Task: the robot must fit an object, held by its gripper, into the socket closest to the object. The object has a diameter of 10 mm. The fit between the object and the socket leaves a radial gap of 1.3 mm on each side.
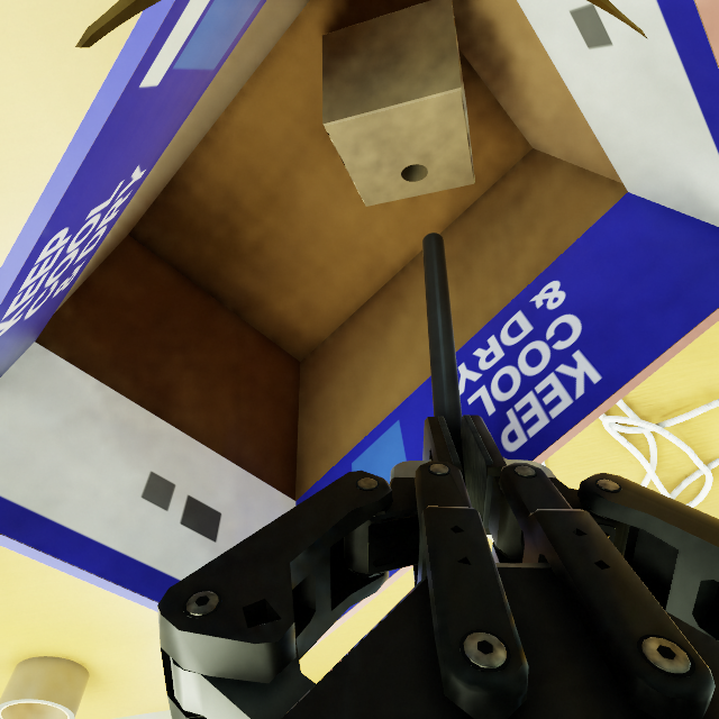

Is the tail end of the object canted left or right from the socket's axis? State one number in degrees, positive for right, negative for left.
0
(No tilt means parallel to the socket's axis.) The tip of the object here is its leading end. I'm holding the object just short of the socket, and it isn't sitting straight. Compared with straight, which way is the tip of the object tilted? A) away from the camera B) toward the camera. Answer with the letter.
A
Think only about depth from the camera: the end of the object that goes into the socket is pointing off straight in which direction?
Away from the camera
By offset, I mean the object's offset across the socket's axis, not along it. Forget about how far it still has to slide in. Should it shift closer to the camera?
Yes
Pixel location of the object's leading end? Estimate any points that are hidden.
(432,237)
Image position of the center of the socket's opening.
(414,173)
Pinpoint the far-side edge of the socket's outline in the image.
(415,181)
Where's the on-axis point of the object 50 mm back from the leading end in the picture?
(440,325)
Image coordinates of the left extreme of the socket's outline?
(401,175)
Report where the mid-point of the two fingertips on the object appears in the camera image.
(450,441)
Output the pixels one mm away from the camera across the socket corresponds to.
1.4
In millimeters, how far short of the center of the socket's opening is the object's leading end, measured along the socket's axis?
33 mm
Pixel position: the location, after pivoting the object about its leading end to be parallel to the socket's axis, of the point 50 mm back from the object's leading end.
(440,340)
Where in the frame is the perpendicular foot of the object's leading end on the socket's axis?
(418,234)
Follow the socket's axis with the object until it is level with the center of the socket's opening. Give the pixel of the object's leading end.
(427,177)
